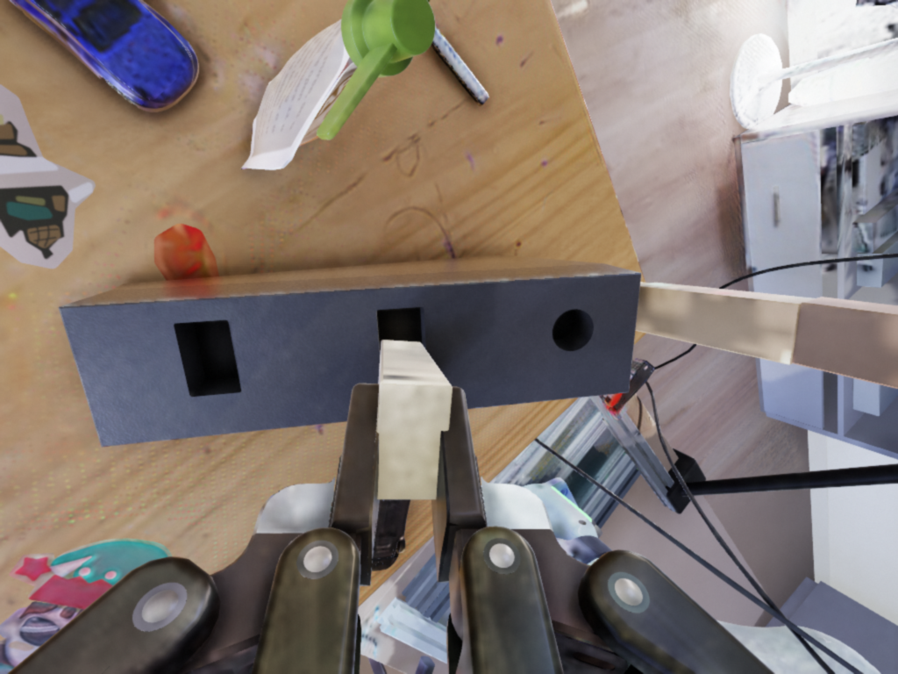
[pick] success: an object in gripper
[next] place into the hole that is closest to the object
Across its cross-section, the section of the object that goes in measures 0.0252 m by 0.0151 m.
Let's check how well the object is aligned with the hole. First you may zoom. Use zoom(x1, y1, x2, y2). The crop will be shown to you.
zoom(210, 220, 590, 600)
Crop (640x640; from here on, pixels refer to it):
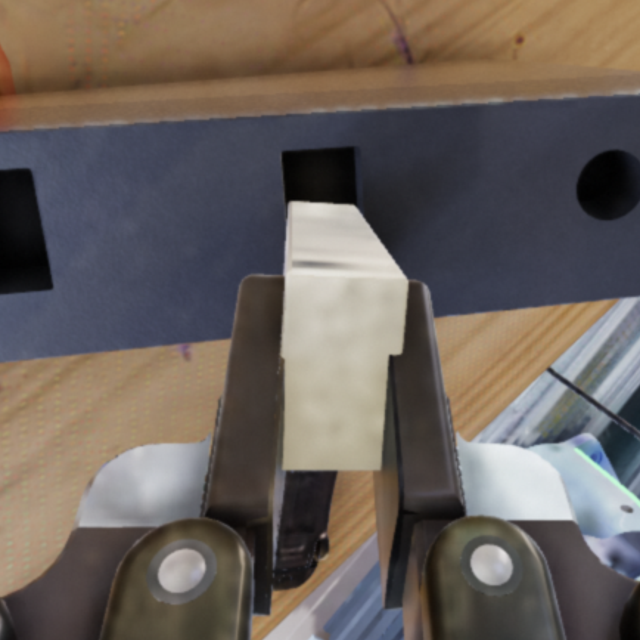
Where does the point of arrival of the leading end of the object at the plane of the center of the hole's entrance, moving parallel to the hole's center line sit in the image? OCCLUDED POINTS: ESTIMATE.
x=317, y=250
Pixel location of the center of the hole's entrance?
x=324, y=208
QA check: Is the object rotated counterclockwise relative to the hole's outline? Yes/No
No
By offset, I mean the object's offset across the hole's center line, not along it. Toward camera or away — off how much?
10 mm away from the camera.
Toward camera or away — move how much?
10 mm toward the camera.
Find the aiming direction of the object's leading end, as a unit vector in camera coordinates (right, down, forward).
[-0.16, -0.12, 0.98]
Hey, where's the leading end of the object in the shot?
x=318, y=257
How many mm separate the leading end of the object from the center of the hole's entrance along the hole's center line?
5 mm
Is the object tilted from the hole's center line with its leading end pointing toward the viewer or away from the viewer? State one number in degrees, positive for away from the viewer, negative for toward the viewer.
10
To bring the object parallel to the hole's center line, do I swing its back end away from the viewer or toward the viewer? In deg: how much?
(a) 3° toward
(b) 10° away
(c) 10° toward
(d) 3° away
b
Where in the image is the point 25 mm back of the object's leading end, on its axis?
x=323, y=284
